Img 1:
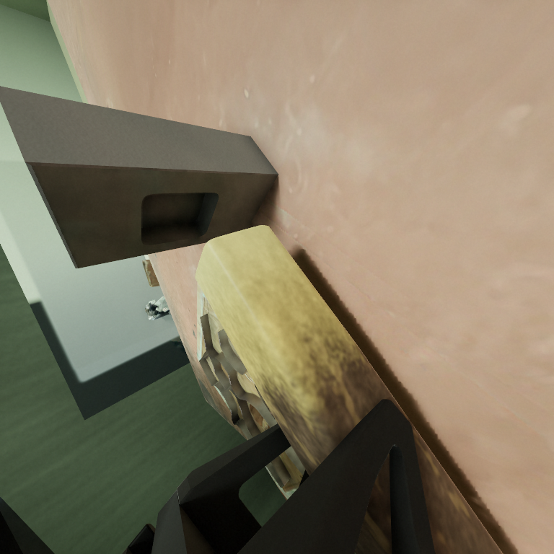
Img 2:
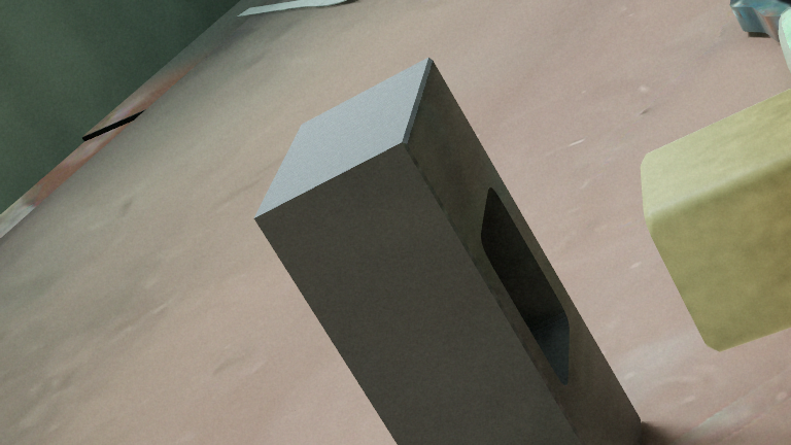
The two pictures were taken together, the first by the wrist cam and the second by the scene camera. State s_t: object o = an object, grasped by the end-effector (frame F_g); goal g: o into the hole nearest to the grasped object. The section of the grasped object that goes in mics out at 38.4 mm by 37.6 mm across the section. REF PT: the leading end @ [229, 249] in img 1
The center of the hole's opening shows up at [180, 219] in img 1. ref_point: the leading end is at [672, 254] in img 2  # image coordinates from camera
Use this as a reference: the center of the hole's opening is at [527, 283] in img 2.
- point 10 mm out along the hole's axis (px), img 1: [188, 233]
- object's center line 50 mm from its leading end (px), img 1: [280, 329]
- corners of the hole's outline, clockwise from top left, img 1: [140, 194], [221, 192], [205, 235], [141, 247]
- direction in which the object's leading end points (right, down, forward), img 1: [-0.55, -0.82, 0.14]
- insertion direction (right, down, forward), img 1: [-0.53, -0.82, 0.19]
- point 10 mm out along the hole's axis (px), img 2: [567, 264]
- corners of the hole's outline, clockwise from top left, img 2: [489, 180], [569, 318], [568, 394], [479, 244]
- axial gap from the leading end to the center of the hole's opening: 30 mm
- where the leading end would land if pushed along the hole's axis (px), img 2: [553, 310]
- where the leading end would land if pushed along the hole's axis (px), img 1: [203, 207]

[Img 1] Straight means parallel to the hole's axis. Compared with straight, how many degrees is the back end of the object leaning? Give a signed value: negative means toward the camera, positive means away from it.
+3°

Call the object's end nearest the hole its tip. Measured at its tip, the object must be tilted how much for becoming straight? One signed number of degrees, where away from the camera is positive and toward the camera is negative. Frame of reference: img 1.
+3°

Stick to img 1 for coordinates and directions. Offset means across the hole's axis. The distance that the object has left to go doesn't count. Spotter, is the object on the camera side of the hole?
Yes

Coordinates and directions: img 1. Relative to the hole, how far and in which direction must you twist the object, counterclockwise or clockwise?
Twist it 4° clockwise.

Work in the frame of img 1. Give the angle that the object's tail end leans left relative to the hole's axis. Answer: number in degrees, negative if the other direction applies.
-2
